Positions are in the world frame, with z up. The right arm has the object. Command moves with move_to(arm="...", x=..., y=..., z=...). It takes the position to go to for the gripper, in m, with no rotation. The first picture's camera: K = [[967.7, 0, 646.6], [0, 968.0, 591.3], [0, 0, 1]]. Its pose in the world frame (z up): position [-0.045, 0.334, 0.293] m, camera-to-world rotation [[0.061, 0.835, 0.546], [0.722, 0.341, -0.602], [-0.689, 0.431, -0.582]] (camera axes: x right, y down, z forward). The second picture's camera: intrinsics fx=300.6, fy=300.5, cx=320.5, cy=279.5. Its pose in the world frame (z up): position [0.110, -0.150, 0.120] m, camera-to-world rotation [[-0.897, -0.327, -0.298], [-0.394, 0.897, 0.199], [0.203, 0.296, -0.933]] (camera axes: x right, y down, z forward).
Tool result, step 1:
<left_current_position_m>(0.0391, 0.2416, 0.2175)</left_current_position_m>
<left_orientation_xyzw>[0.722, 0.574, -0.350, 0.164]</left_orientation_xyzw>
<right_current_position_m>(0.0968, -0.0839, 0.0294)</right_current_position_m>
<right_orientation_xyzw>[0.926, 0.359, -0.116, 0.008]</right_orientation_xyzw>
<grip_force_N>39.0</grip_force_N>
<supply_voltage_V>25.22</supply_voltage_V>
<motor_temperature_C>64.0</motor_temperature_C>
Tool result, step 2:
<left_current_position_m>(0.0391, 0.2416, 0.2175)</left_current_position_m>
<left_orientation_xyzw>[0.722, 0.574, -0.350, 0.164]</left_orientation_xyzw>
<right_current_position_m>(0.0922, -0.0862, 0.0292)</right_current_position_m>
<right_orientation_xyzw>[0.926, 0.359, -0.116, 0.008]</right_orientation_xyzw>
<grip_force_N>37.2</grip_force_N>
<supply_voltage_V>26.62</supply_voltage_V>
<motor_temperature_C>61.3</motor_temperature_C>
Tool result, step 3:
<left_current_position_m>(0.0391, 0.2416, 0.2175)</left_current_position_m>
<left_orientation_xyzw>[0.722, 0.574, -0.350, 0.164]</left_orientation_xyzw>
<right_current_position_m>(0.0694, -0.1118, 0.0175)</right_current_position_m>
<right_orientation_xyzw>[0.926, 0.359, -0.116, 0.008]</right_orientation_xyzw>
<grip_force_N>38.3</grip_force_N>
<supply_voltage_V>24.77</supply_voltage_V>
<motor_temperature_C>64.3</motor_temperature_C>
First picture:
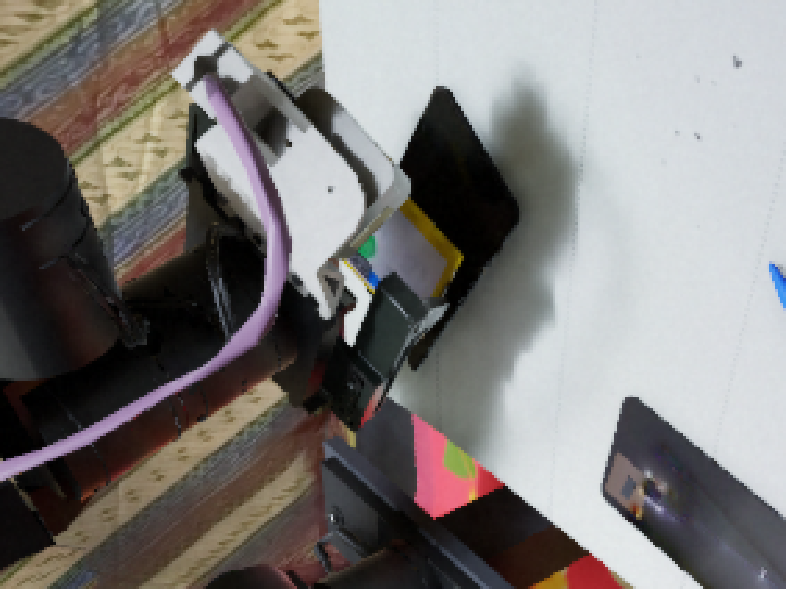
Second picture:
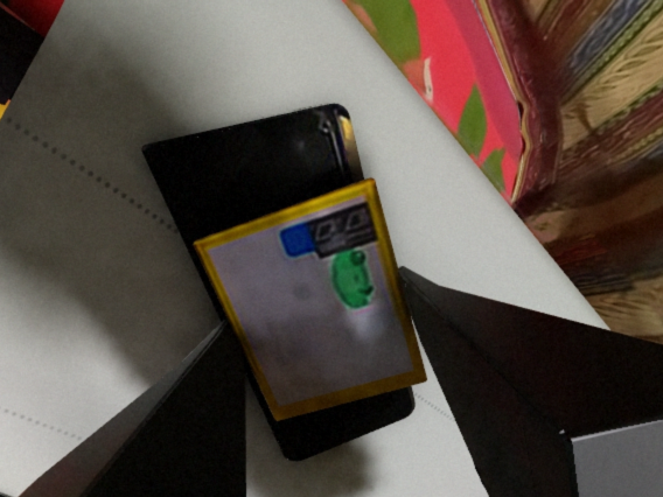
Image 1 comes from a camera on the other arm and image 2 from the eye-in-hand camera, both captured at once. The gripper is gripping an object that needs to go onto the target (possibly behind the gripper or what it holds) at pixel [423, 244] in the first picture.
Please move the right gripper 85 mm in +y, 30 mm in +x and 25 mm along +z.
move_to(arm="right", x=0.0994, y=-0.0268, z=0.0425)
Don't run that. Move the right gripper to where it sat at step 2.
move_to(arm="right", x=0.0922, y=-0.0862, z=0.0292)
